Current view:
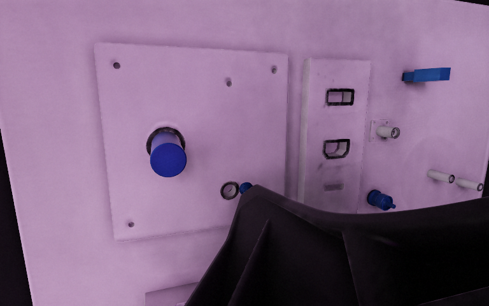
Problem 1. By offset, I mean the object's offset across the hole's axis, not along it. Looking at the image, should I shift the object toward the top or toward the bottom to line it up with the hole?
Shift it toward the bottom of the image.

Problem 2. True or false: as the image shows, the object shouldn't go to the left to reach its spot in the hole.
False

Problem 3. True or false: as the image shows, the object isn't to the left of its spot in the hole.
True

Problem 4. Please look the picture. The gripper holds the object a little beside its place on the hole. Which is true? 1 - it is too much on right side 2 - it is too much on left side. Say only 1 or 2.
1
